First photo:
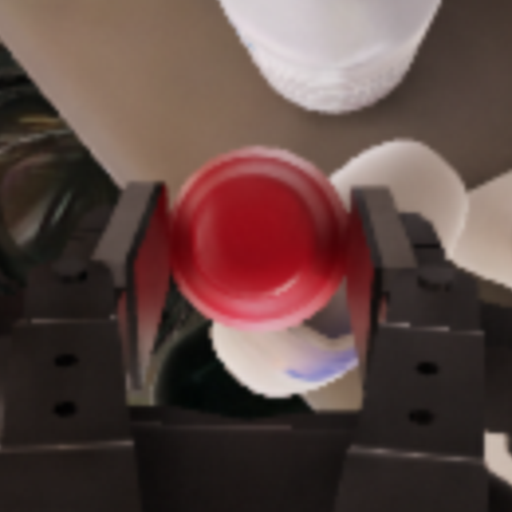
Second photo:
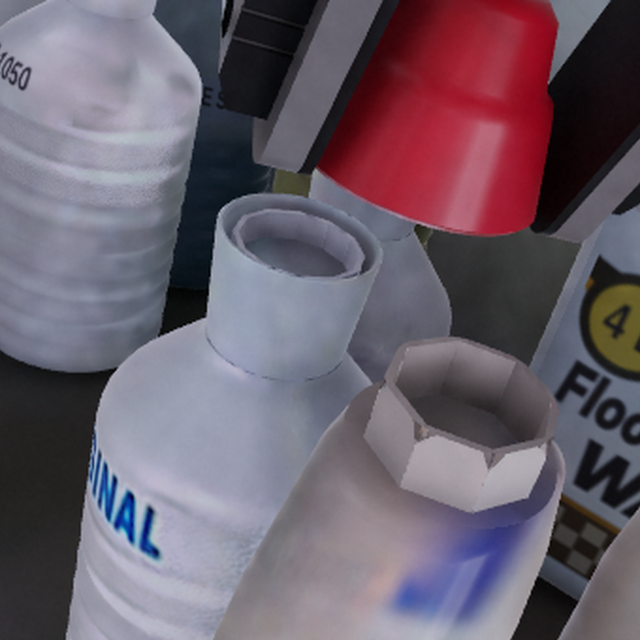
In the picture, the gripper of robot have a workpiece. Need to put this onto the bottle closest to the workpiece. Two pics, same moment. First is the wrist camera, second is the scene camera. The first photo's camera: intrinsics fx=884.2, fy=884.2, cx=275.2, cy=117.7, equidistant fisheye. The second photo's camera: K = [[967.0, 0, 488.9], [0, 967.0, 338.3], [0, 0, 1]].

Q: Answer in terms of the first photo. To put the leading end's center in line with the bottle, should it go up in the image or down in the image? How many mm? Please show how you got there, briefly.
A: Leading end at (258, 239), bottle at (336, 289)
Gap along the axis ≈ 27.8 mm
Pushed straight on, it lands at (270, 234)
Its miss has a component of 54.6 px up in the image
Scale that way ≈ 4.52 px/mm
Offset = 54.6 / 4.52 = 12.1 mm
Final answer: 12.1 mm down
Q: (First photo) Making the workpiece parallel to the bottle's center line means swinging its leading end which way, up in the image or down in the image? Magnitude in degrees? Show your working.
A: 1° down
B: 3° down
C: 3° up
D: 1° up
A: Leading end at (258, 239)
20 mm back along its center line: (254, 237)
If it were straight, that would be at (247, 244)
The difference has a component of 6.4 px up in the image
At about 5.99 px/mm, that's 6.4 / 5.99 = 1.1 mm
Its rear end leans asin(1.1 / 20) = 3° that way, so its leading end points down in the image
Final answer: C
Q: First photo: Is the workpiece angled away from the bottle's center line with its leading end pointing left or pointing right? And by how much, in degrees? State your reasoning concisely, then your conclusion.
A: Leading end at (258, 239)
20 mm back along its center line: (254, 237)
If it were straight, that would be at (247, 244)
The difference has a component of 7.6 px right
At about 5.98 px/mm, that's 7.6 / 5.98 = 1.3 mm
Its rear end leans asin(1.3 / 20) = 4° that way, so its leading end points left
Final answer: 4° left
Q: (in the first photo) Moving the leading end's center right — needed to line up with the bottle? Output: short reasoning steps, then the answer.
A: Leading end at (258, 239), bottle at (336, 289)
Gap along the axis ≈ 27.8 mm
Pushed straight on, it lands at (270, 234)
Its miss has a component of 65.8 px left
Scale that way ≈ 4.55 px/mm
Offset = 65.8 / 4.55 = 14.5 mm
Final answer: yes
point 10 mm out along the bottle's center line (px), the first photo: (335, 294)
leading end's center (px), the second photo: (416, 175)
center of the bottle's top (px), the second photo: (473, 390)
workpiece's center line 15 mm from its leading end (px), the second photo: (453, 74)
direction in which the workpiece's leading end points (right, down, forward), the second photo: [-0.36, 0.82, 0.45]
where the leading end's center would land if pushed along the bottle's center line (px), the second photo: (367, 334)
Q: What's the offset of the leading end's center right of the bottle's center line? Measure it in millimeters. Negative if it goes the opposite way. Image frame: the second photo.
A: -18.3
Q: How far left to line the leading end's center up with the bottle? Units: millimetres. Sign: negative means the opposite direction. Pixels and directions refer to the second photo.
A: -18.3
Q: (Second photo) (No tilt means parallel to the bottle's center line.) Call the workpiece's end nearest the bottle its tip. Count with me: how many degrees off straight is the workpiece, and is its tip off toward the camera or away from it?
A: 4 degrees, toward the camera.
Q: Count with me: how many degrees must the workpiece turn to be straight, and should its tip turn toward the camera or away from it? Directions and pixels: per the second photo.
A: 4 degrees, away from the camera.
